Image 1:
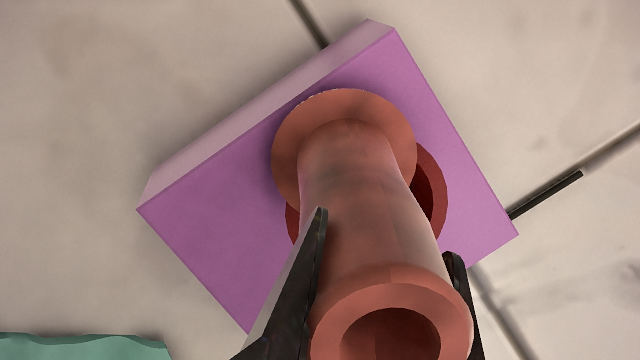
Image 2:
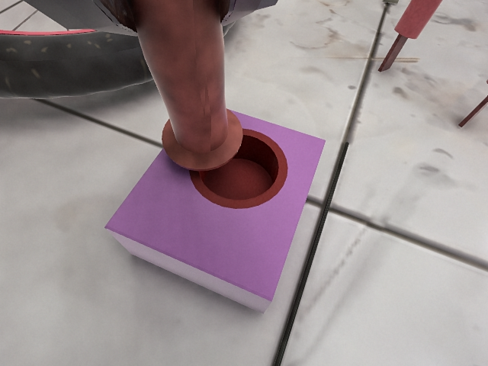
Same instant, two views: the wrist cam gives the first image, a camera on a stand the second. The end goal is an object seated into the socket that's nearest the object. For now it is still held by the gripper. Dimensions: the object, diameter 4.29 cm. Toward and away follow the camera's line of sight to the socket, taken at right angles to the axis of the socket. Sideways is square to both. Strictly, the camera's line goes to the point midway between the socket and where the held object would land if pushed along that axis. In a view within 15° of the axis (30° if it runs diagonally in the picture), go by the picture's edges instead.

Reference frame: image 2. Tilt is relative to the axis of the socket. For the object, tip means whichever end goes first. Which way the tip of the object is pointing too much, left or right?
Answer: It points too much to the right.

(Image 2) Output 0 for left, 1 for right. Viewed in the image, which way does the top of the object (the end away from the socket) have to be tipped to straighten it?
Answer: 1

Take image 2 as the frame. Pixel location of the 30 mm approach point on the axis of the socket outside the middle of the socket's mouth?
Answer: [239, 126]

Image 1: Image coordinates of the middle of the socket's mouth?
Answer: [367, 209]

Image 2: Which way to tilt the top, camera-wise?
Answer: Away from the camera.

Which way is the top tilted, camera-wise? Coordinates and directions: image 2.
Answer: Toward the camera.

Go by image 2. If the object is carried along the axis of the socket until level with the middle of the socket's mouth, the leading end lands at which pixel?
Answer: [204, 146]

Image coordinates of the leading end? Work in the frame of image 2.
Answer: [203, 137]

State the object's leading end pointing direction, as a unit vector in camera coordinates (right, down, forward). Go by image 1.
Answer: [-0.05, -0.40, 0.91]

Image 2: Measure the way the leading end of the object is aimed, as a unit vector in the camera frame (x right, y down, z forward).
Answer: [-0.01, 0.44, 0.90]

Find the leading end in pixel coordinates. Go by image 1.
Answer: [343, 156]

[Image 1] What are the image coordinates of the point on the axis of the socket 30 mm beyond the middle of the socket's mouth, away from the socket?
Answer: [389, 250]

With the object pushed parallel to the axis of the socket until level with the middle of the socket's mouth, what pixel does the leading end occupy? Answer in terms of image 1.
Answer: [339, 149]

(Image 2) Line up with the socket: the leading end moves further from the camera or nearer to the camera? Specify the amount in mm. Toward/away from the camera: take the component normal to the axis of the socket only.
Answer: 13.9 mm nearer

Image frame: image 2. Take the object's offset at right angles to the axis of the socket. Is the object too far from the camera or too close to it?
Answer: Too far from the camera, by 13.9 mm.

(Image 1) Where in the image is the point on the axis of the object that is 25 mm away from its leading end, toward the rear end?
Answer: [351, 192]

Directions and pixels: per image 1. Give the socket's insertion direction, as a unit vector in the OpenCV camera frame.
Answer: [-0.12, -0.33, 0.94]

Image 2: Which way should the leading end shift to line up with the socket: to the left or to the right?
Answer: Right

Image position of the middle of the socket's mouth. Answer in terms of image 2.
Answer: [238, 164]

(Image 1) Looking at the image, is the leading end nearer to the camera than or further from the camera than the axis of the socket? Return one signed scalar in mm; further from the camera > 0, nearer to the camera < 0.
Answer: -22.9

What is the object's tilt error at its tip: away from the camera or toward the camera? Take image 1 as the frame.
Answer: The tip is off by 2° toward the camera.

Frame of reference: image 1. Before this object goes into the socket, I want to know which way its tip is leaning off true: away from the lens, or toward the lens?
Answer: Toward the lens
